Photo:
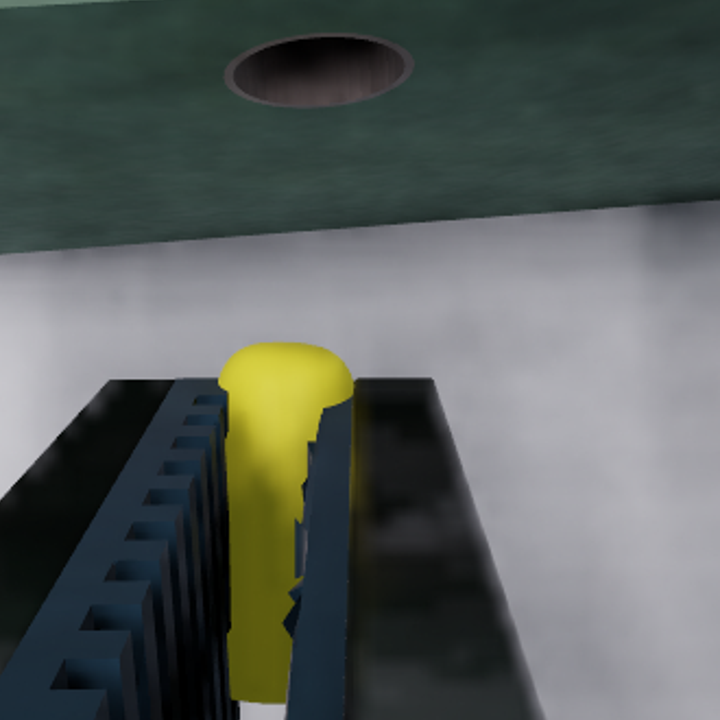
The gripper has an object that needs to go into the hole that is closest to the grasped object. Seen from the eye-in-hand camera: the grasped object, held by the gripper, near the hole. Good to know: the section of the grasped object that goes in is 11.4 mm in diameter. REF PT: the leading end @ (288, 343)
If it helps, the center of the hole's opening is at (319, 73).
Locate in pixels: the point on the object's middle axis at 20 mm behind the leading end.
(277, 614)

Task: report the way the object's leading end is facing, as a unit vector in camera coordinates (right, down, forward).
[0.06, -0.98, -0.18]

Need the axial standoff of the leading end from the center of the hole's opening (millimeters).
19 mm

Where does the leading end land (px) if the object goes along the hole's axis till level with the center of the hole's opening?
(264, 74)

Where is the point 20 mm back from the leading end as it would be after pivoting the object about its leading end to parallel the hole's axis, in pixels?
(313, 628)

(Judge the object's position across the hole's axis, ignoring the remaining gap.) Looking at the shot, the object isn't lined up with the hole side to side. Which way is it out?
Left

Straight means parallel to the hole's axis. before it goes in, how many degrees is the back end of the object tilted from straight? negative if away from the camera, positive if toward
-12°

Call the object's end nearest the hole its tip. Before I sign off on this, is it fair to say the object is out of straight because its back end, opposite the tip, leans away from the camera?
Yes
